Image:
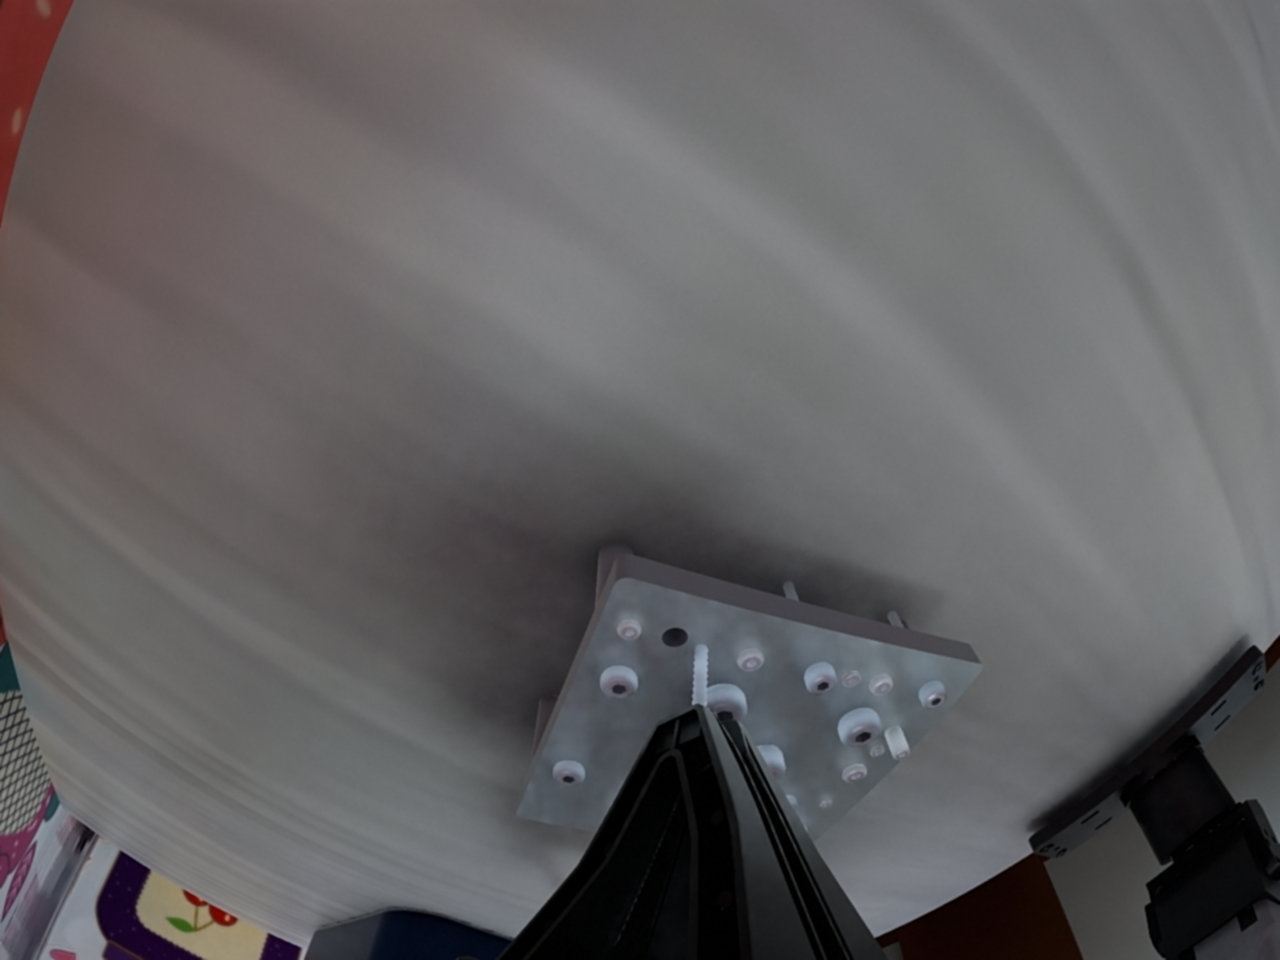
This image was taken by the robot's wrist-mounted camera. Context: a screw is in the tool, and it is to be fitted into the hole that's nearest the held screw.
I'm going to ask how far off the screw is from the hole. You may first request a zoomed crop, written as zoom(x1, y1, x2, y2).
zoom(630, 600, 750, 720)
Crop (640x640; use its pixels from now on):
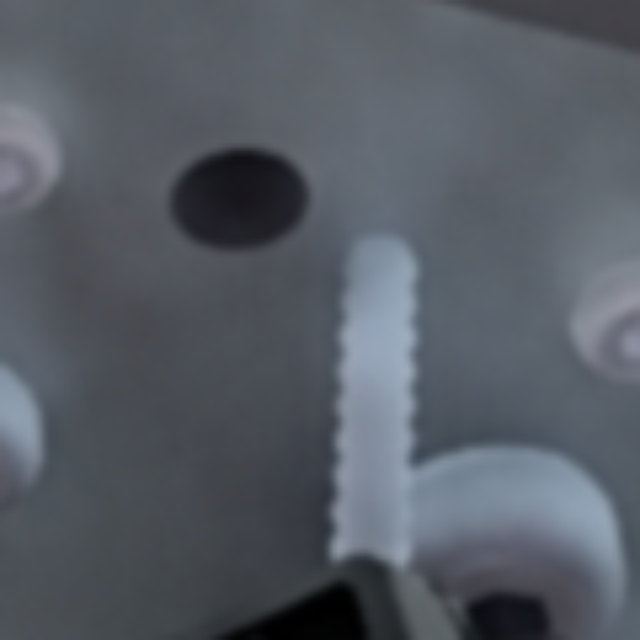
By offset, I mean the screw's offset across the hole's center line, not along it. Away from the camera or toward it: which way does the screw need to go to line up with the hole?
toward
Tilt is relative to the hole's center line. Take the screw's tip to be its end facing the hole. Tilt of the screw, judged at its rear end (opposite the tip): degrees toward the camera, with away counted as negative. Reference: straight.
-5°
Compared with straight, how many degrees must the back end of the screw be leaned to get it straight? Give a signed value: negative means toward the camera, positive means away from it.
-5°
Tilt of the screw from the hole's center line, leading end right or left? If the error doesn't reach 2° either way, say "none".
right
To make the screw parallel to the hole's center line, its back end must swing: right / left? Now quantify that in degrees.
right, 7°
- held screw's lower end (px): (380, 254)
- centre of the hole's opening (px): (239, 200)
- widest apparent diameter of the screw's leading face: 74 px
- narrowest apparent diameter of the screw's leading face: 47 px
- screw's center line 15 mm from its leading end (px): (371, 525)
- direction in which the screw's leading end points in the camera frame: [0.10, -0.55, 0.83]
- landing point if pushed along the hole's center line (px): (379, 248)
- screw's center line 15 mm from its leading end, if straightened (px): (416, 504)
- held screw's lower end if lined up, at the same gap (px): (239, 206)
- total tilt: 9°
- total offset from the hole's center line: 7.2 mm
